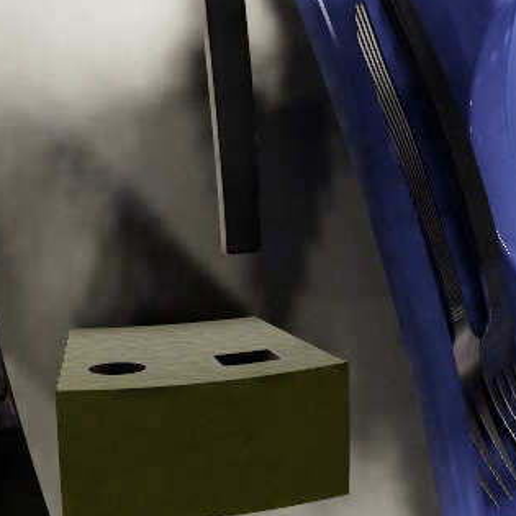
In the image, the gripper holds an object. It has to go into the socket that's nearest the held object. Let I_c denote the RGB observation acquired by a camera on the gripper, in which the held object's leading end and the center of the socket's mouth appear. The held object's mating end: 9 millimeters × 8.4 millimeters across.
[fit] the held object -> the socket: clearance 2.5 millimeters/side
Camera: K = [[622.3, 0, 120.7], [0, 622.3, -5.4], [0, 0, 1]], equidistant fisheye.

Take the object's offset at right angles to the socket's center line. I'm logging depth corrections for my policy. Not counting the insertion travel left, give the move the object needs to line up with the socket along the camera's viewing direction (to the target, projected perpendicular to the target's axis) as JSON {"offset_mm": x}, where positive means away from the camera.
{"offset_mm": -4.8}
